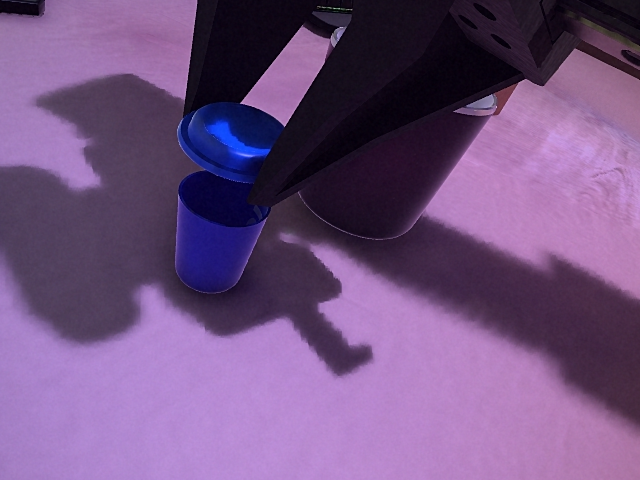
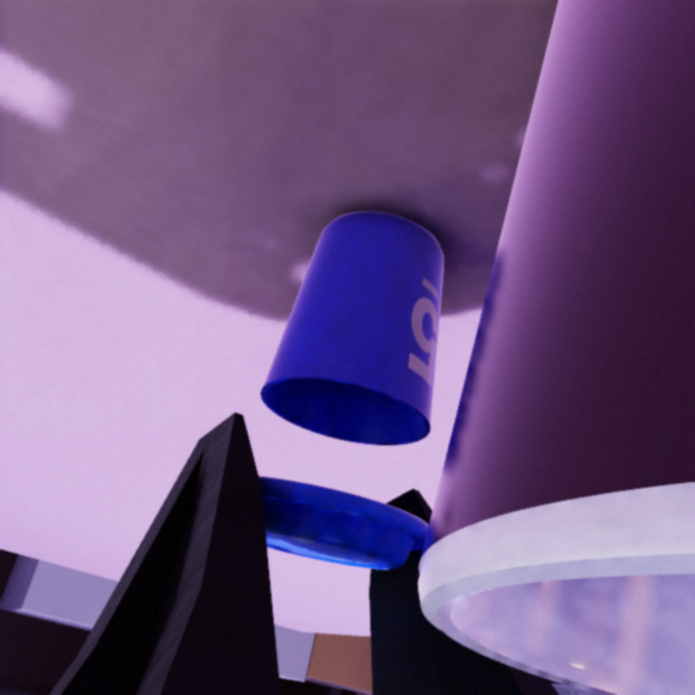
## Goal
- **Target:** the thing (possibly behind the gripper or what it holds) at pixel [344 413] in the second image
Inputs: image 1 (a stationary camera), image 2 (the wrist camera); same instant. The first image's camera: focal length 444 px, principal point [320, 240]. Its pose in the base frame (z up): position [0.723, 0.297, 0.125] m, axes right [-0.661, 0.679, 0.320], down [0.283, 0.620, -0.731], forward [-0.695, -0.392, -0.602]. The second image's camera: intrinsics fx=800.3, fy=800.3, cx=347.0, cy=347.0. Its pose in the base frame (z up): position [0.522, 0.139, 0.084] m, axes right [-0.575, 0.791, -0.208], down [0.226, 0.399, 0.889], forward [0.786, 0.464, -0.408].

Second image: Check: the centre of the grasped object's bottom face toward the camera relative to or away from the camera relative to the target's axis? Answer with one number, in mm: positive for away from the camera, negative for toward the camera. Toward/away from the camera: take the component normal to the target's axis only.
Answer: -3.5
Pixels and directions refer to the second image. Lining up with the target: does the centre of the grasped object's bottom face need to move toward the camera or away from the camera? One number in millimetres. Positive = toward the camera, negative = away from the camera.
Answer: -3.5
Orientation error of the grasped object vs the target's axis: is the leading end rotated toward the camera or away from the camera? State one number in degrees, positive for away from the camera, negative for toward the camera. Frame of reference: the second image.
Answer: -4
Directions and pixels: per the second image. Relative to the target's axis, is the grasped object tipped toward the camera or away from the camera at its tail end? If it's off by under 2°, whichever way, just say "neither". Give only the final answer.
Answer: away
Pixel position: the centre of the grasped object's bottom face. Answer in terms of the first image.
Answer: [239, 146]
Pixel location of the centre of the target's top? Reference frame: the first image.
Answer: [226, 196]
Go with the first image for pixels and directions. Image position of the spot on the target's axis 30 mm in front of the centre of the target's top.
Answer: [246, 116]
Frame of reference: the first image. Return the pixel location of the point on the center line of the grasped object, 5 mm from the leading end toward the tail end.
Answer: [242, 133]
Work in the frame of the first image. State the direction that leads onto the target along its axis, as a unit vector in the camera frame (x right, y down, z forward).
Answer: [-0.32, 0.73, 0.60]
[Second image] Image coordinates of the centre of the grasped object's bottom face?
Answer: [320, 505]
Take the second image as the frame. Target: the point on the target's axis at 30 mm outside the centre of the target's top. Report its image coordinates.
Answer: [306, 584]
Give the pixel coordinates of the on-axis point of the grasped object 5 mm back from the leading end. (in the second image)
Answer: [314, 536]
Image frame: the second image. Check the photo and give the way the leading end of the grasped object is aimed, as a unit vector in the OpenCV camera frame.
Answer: [0.21, -0.92, 0.35]
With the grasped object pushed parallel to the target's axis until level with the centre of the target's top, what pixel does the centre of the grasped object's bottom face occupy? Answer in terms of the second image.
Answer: [343, 406]
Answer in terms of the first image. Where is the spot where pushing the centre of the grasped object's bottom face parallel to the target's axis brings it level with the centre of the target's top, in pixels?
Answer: [228, 191]
